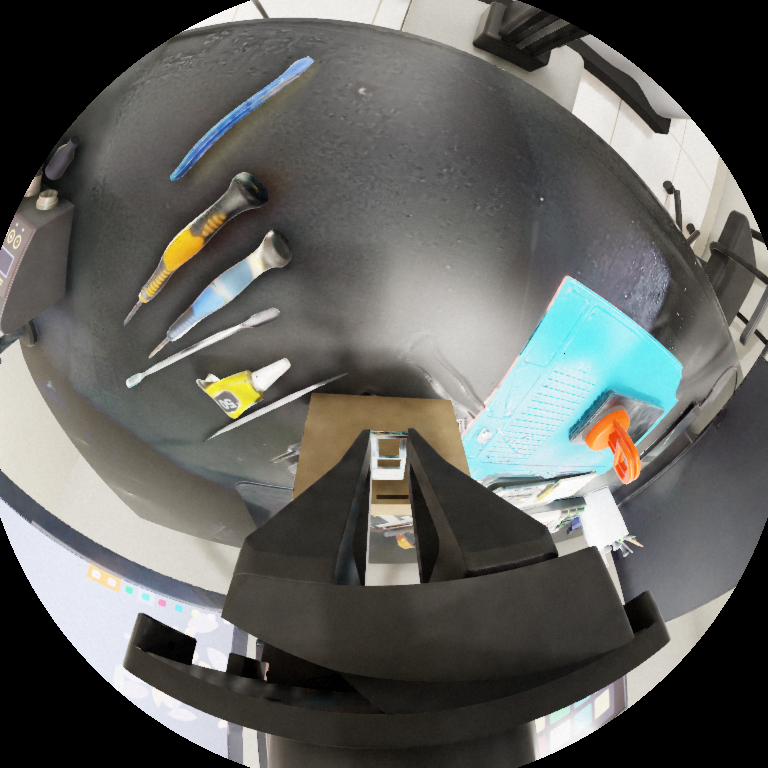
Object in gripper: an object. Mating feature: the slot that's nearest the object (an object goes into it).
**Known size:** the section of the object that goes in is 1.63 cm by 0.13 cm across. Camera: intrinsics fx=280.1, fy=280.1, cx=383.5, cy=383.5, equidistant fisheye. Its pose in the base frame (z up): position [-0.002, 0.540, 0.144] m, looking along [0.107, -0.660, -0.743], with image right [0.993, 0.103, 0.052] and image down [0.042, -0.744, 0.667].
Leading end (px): (387, 479)
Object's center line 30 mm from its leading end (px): (389, 444)
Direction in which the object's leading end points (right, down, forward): [-0.03, 0.76, 0.65]
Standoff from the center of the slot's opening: 11.8 mm
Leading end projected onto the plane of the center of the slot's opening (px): (384, 489)

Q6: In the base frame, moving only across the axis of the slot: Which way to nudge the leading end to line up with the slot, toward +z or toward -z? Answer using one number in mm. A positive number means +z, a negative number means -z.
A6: 4.9

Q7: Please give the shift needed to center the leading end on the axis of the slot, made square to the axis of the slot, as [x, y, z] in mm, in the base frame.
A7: [4.0, 0.0, 4.9]

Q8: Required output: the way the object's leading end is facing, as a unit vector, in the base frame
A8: [0.07, -1.00, 0.03]

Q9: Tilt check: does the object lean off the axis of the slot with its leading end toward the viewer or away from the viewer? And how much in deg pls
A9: 0 deg

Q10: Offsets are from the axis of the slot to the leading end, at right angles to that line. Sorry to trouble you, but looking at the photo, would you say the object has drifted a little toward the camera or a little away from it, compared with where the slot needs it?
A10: away

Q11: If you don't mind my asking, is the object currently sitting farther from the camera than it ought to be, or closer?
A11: farther

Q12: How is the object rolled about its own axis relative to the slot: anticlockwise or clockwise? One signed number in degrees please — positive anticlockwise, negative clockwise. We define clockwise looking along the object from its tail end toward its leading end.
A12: -2

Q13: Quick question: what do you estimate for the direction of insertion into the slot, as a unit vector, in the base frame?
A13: [0.00, -1.00, 0.00]

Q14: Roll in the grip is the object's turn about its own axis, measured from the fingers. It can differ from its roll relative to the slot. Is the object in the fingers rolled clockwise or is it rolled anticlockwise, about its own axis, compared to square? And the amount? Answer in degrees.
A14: Clockwise, 1 deg

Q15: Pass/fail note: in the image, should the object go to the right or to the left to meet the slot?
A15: To the right

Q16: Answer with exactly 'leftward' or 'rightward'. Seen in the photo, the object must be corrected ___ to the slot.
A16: rightward

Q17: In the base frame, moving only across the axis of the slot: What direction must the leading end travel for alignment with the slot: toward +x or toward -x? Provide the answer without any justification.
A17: +x

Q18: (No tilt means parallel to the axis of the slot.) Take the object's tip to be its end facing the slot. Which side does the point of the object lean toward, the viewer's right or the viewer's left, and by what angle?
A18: The viewer's right, 4°

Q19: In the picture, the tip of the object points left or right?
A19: right
